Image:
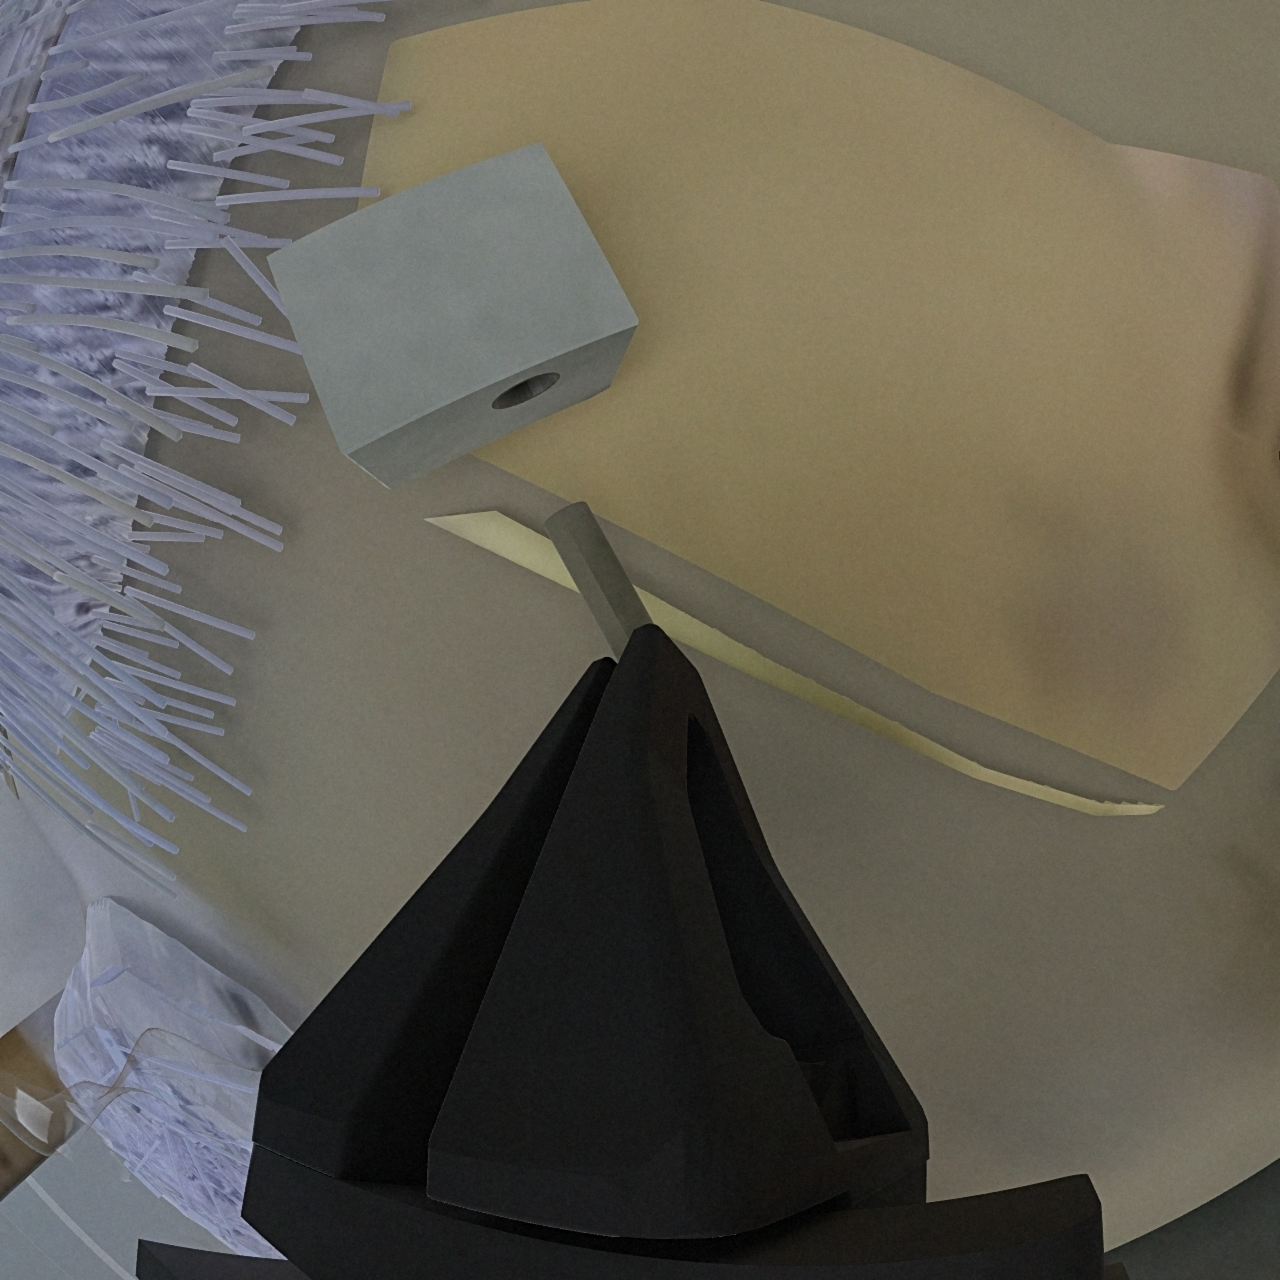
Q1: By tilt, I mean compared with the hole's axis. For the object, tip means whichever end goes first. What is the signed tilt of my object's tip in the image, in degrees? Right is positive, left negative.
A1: -3°

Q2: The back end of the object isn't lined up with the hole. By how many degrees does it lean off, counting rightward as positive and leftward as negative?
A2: +3°

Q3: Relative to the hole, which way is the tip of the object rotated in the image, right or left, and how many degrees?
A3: Left, 3 degrees

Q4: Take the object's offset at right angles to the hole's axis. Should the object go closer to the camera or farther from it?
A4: Closer

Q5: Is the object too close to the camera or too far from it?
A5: Too far

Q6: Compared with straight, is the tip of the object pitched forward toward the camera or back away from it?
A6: The tip is pitched back away from the camera.

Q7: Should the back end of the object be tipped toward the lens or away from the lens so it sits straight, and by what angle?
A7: Away from the lens, 8°

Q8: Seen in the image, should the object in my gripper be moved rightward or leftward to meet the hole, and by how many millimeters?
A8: Rightward, 3 mm

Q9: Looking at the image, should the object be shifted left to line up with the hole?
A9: No

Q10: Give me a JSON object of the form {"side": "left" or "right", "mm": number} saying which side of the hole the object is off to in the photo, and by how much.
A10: {"side": "left", "mm": 3}
